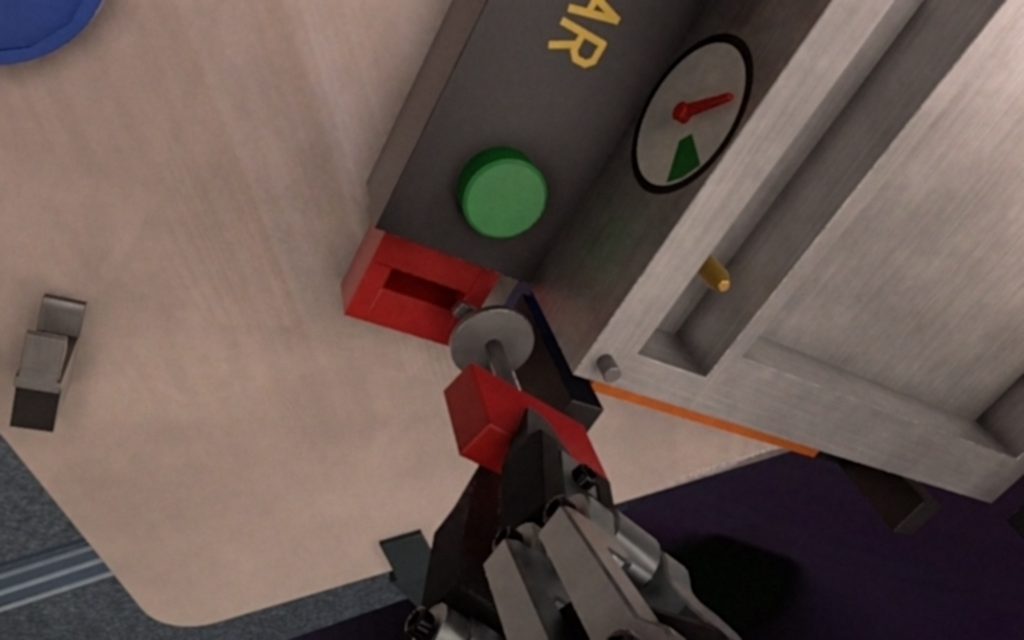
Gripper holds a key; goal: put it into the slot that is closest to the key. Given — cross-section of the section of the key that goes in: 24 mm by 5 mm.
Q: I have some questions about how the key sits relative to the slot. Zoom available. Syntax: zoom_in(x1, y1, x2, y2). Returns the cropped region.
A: zoom_in(350, 170, 620, 440)
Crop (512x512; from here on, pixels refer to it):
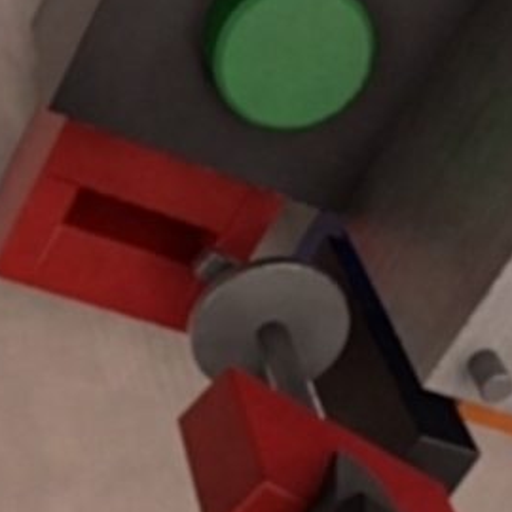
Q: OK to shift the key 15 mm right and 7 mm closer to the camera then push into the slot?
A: No. That move goes the wrong way. Twist the key 13° counterclockwise, as seen from its back end. Move the key 15 mm left and 7 mm closer to the camera. Then guide it straight in.
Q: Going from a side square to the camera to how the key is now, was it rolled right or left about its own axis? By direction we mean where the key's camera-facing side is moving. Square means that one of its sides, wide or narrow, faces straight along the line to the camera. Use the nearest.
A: left
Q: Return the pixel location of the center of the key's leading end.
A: (252, 280)
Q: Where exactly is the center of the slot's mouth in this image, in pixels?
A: (143, 229)
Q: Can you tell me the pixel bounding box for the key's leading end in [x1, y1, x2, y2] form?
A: [190, 238, 310, 320]
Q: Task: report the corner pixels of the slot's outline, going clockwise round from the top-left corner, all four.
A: (81, 186), (221, 235), (201, 269), (62, 223)
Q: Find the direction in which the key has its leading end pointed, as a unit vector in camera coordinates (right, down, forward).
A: [-0.24, -0.56, 0.79]
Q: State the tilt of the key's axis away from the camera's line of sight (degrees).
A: 37
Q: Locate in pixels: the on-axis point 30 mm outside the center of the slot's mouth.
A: (172, 332)
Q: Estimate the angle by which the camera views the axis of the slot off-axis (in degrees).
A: 34
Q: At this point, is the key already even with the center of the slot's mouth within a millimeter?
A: no
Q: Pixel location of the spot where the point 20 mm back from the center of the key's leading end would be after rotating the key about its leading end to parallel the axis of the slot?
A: (279, 352)
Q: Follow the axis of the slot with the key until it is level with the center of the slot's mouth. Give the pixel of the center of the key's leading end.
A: (234, 234)
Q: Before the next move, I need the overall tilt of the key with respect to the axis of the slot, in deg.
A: 1
